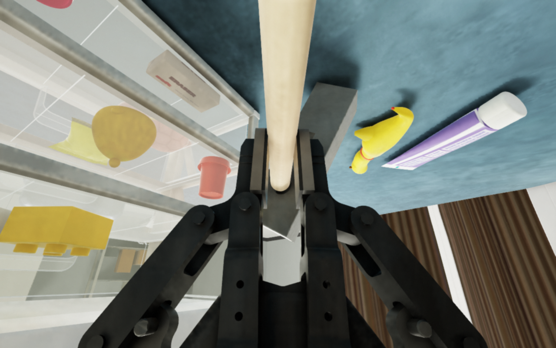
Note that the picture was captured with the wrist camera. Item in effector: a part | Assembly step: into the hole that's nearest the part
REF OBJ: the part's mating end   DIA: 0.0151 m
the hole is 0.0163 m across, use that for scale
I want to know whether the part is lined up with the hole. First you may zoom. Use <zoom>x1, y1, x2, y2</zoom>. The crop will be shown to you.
<zoom>220, 150, 320, 250</zoom>
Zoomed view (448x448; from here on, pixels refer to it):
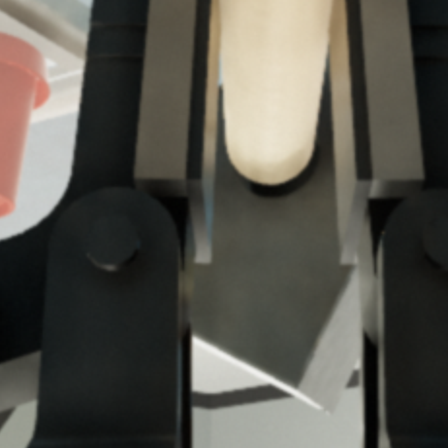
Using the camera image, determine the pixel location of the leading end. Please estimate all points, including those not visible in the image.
[269, 147]
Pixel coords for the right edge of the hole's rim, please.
[319, 149]
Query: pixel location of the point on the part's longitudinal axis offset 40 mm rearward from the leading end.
[273, 43]
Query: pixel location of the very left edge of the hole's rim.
[231, 158]
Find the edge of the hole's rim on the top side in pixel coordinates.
[275, 112]
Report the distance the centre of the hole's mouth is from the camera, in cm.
18.6 cm
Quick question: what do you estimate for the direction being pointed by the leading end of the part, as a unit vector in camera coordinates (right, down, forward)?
[0.00, 0.40, 0.92]
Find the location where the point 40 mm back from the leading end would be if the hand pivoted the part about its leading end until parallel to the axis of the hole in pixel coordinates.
[198, 42]
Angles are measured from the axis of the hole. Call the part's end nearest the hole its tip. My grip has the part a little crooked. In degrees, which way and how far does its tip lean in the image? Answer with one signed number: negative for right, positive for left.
15°
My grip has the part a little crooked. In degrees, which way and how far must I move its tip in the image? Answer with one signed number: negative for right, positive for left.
-15°
